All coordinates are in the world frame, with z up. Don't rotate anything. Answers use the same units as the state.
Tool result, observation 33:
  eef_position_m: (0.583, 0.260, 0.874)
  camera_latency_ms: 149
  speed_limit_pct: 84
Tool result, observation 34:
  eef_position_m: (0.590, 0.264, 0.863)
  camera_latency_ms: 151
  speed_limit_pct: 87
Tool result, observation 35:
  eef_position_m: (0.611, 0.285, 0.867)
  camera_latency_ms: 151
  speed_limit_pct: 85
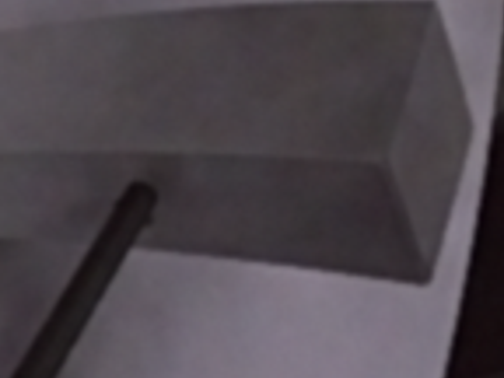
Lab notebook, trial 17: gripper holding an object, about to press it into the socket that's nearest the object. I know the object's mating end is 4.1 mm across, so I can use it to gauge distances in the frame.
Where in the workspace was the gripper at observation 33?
(0.583, 0.260, 0.874)
